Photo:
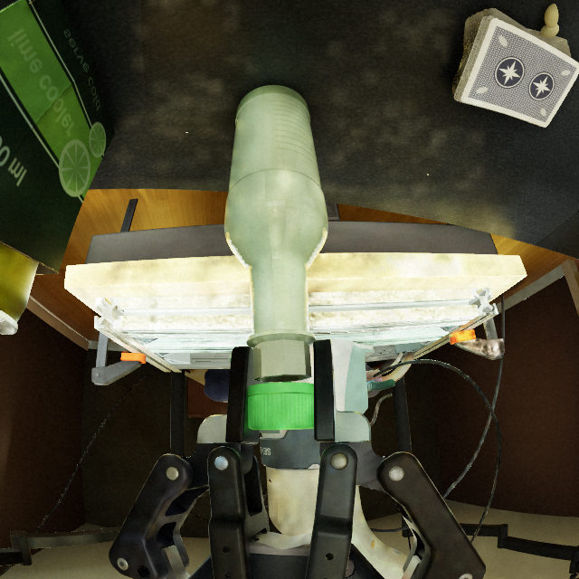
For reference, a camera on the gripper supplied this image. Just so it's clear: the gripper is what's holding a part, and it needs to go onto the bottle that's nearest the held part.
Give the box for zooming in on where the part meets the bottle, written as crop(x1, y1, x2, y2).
crop(200, 360, 320, 480)
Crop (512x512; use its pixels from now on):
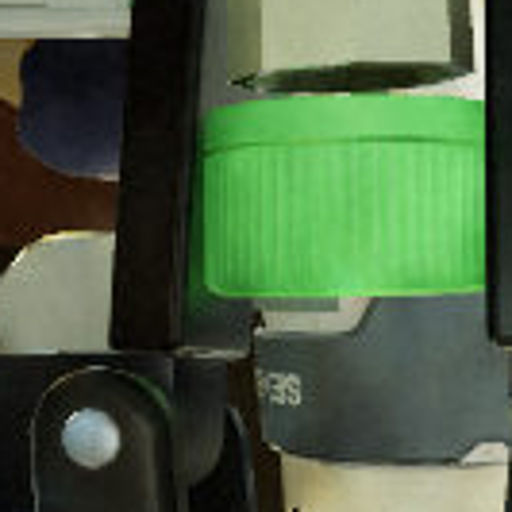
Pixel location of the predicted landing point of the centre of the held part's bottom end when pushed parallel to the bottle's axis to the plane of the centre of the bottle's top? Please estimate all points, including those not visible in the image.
[353, 82]
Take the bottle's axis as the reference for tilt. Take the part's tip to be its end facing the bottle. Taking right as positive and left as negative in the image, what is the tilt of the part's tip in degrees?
2°
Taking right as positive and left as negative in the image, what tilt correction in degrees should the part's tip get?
-2°
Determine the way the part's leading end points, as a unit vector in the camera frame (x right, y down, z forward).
[-0.03, -0.89, 0.45]
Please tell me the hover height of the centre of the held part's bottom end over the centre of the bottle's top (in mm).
3 mm
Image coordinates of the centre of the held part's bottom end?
[355, 116]
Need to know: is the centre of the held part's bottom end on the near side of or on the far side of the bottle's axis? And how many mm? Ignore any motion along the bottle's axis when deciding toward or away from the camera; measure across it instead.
Hard to tell from this view: somewhere between 6 mm to the near side and 5 mm to the far side. I'd look again from closer, or from another side.
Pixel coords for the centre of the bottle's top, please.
[353, 79]
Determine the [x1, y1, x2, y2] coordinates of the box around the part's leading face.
[204, 93, 504, 135]
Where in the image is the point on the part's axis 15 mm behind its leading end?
[359, 287]
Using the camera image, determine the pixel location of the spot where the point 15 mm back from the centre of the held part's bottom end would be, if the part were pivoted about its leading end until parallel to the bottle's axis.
[364, 287]
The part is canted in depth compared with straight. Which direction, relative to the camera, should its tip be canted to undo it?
Toward the camera
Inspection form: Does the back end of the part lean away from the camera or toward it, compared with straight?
The back end leans 2° toward the camera.
